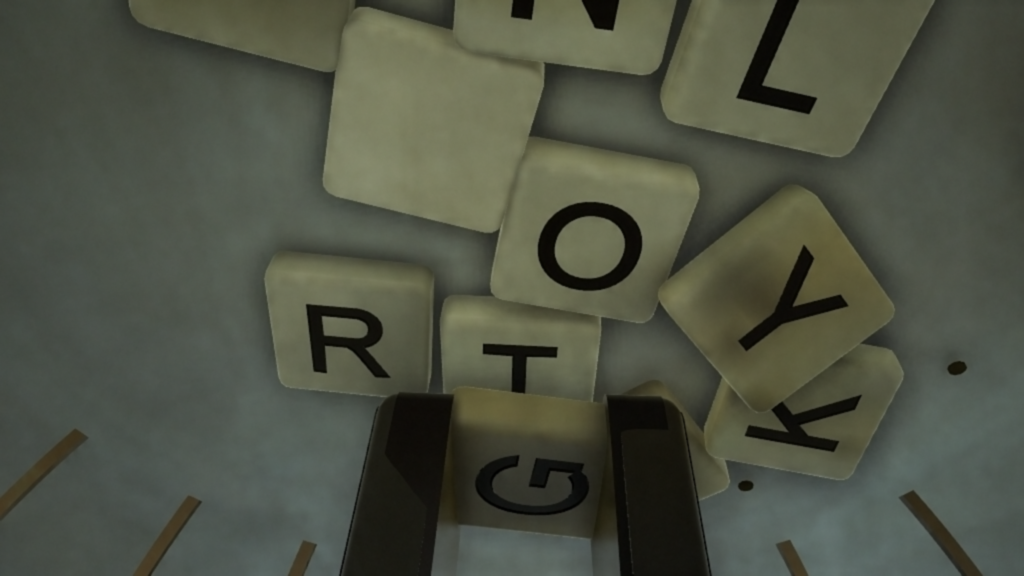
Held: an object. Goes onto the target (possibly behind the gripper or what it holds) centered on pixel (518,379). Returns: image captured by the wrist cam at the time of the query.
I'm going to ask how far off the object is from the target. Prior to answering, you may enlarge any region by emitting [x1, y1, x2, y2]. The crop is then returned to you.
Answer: [350, 156, 770, 576]
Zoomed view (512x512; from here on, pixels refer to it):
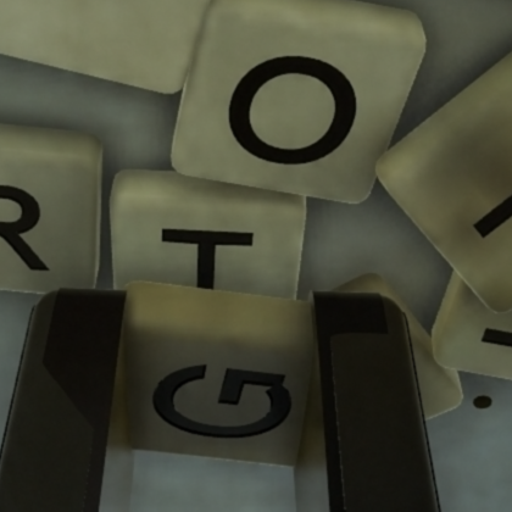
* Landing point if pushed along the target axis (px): [224, 257]
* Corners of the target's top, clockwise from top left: [106, 195], [309, 205], [292, 341], [113, 331]

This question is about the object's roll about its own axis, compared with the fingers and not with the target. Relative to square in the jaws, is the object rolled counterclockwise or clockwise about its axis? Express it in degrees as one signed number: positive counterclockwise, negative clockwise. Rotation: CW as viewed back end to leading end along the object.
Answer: -7

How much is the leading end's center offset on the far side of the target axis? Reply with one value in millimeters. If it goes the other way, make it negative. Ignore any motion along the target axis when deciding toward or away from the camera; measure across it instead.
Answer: -2

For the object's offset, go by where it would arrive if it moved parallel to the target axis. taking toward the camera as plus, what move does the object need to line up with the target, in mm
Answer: -2 mm

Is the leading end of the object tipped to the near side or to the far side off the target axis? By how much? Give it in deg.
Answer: Near side, 4°

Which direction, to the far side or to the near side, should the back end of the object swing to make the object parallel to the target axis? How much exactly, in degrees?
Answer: Near side, 4°
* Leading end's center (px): [220, 357]
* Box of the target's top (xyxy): [106, 195, 309, 341]

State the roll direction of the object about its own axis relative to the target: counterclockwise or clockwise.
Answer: Clockwise

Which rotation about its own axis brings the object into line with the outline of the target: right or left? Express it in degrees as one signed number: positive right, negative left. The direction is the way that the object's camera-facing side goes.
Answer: -7

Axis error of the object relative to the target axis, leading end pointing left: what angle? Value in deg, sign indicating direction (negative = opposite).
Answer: 1
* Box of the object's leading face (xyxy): [106, 274, 352, 427]
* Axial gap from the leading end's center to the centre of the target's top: 13 mm

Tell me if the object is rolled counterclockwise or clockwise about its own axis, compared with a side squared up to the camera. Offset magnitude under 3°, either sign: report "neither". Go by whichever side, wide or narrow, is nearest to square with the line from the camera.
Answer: Clockwise
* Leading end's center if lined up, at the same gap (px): [198, 373]
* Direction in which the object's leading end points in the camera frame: [0.04, -0.67, 0.74]
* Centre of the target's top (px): [205, 272]
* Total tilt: 4°
